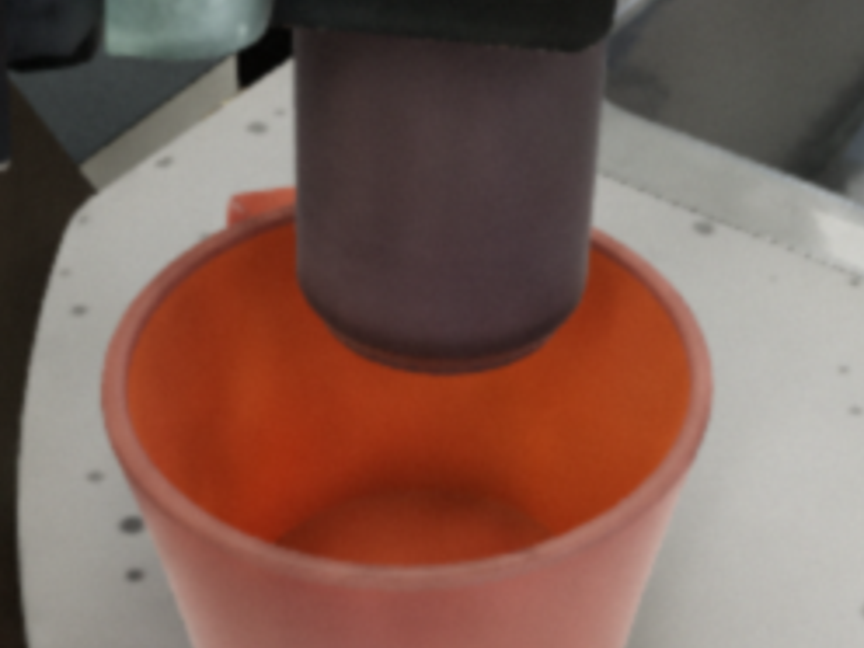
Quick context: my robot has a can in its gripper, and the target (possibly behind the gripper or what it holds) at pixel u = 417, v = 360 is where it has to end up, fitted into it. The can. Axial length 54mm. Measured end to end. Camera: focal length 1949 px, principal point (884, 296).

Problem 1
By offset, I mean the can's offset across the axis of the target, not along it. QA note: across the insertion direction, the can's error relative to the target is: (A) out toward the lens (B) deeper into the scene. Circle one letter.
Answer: B
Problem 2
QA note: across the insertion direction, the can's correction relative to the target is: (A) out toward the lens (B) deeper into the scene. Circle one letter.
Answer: A
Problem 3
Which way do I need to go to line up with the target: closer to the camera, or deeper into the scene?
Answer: Closer to the camera.
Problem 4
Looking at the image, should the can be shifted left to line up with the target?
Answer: Yes
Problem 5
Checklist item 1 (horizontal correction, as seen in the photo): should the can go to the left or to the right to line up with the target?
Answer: Left
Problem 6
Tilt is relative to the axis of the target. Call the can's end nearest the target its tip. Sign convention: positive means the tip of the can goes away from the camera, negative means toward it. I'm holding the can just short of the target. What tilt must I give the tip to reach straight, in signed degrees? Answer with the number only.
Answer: 3
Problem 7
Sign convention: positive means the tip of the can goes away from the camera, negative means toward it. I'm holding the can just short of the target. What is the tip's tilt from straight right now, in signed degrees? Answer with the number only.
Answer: -3
